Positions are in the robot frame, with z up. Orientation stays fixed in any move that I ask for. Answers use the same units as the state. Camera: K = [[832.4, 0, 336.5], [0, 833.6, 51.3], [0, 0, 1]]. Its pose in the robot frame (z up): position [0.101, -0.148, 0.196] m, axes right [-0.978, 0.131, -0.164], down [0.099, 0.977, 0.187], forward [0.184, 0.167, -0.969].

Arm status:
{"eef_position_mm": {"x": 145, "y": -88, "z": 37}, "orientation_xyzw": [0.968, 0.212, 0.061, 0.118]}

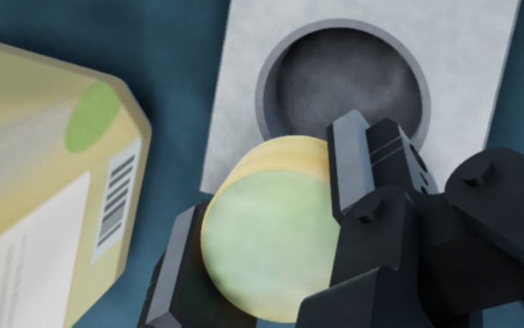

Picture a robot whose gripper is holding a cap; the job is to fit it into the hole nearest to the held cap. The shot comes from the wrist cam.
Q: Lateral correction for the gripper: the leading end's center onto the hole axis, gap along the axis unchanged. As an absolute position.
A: {"x": 135, "y": -107, "z": 37}
